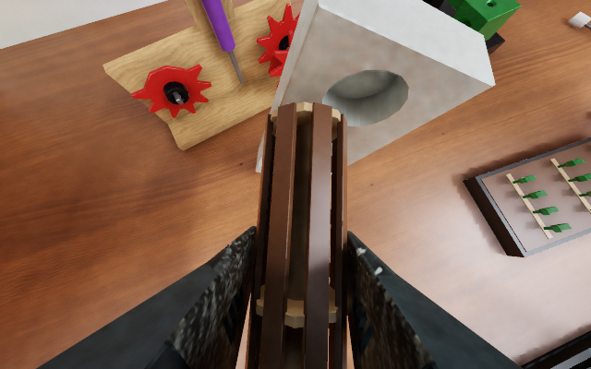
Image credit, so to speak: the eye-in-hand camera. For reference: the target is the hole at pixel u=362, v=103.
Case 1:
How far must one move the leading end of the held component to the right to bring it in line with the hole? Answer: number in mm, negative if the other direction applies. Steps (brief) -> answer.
Leading end at [305, 125], hole at [362, 103]
Gap along the axis ≈ 15.3 mm
Pushed straight in, it lands at [307, 102]
Its miss has a component of 54.9 px to the left
Scale that way ≈ 1.82 px/mm
Offset = 54.9 / 1.82 = 30.2 mm
So: 30.2
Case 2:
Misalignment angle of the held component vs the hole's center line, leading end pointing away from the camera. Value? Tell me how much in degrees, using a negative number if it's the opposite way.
-5
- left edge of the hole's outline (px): [321, 106]
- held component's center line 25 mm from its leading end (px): [303, 170]
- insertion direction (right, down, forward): [0.08, -0.96, 0.26]
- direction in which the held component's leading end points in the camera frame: [0.05, -0.98, 0.17]
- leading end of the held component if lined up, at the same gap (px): [362, 128]
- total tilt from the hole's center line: 5 deg
